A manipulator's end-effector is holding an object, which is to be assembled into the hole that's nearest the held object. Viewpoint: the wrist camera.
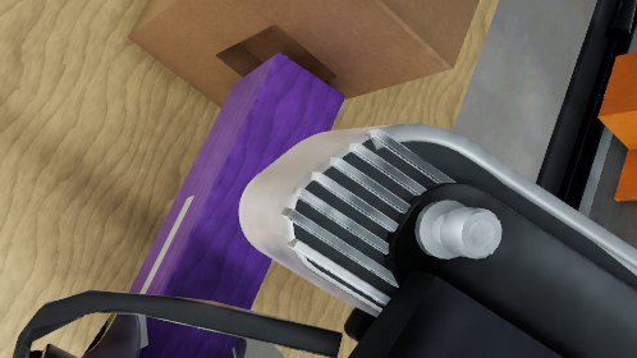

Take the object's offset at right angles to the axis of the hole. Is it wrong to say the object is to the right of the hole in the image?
No

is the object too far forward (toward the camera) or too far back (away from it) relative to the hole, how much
too far back, 2 mm

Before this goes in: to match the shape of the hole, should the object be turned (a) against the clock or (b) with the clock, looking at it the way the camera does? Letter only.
b

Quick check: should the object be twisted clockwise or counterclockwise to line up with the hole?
clockwise
